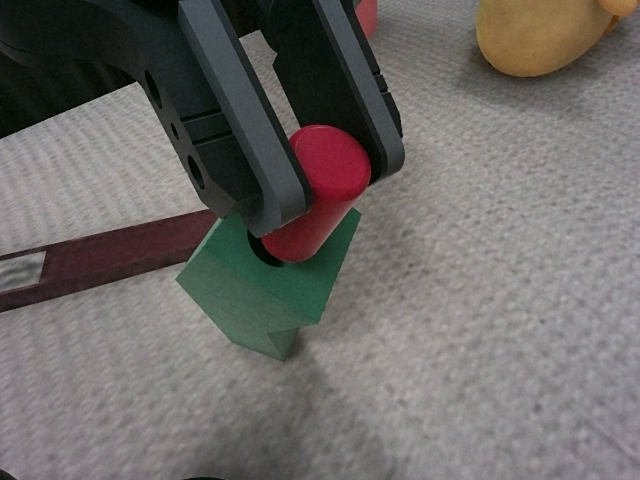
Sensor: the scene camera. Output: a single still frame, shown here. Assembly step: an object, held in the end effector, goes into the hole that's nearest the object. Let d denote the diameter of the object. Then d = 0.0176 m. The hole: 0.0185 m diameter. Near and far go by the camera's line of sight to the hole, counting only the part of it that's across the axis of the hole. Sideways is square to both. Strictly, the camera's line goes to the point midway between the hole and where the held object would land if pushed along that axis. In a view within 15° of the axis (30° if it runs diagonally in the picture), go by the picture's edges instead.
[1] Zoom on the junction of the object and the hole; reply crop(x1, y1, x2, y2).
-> crop(200, 60, 470, 330)
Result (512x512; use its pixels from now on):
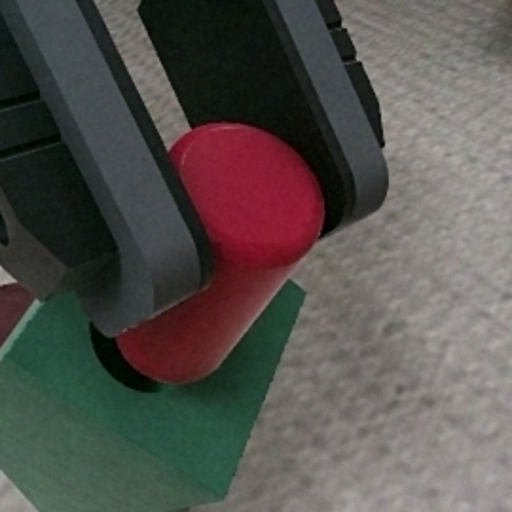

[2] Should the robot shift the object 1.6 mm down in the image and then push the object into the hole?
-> No. That move goes the wrong way. Swing the object's tail end 13° down in the image and 7° farther from the camera, pivoting on its leading end. Shift the object 1.6 mm up in the image. Then slide it straight in.

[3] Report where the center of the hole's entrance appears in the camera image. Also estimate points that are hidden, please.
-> (147, 334)

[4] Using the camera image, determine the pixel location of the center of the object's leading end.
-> (170, 331)

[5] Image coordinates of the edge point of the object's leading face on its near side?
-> (126, 364)

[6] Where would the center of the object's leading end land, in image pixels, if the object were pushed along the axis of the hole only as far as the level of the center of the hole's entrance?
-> (155, 341)

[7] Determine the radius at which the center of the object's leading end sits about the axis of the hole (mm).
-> 1.7 mm
